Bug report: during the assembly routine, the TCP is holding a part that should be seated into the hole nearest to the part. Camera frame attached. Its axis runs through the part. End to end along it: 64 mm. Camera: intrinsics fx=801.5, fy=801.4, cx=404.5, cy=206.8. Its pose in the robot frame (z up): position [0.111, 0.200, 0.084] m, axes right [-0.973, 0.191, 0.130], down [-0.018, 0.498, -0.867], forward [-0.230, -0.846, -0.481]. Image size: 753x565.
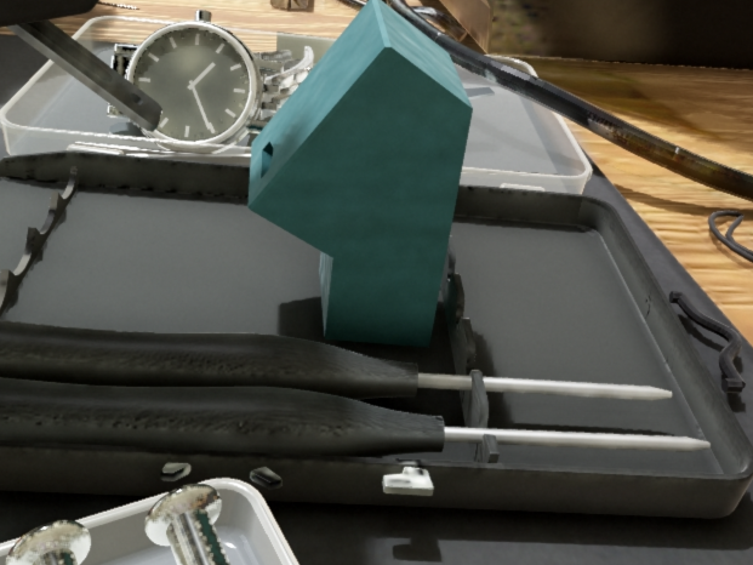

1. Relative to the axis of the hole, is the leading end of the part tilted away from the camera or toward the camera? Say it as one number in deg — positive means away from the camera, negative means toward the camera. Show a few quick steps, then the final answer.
Leading end at (158, 120)
10 mm back along its center line: (97, 74)
If it were straight, that would be at (92, 80)
The difference has a component of 0.2 px toward the camera
At about 0.55 px/mm, that's 0.2 / 0.55 = 0.4 mm
Its rear end leans asin(0.4 / 10) = 2° that way, so its leading end points away from the camera
Answer: 2
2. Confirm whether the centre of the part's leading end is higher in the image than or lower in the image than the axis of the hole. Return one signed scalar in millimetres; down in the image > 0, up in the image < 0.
3.6
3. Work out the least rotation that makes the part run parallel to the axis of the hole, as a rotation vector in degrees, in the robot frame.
[0, 6, 0]
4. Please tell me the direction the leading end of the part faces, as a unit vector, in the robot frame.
[-0.78, 0.01, -0.63]
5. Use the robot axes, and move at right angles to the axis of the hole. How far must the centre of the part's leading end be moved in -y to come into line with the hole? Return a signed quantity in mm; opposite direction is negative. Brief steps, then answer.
Move down in the image ≈ -3.6 mm, along [0.50, 0.37, -0.78]
Move away from the camera ≈ -4.2 mm, along [0.19, -0.93, -0.32]
y: -3.6 × 0.37 + -4.2 × -0.93 = 2.6 mm
Answer: -2.6
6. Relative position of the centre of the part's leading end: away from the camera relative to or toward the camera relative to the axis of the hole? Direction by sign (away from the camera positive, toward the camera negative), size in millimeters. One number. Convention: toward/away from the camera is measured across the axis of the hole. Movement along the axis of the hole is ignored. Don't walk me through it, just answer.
4.2
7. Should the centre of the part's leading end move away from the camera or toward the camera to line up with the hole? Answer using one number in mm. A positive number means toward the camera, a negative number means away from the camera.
4.2
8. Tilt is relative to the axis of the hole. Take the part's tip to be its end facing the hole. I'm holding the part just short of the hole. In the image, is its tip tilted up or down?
Down
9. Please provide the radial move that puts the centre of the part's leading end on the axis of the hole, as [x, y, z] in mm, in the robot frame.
[-2.6, 2.6, 4.2]
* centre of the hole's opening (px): (267, 157)
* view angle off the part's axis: 79°
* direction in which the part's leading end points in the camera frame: [0.68, 0.56, 0.47]
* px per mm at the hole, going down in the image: 6.9
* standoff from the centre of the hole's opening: 14.9 mm
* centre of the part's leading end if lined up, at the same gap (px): (176, 100)
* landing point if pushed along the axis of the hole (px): (247, 173)
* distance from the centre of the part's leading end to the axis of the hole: 5.6 mm
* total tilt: 6°
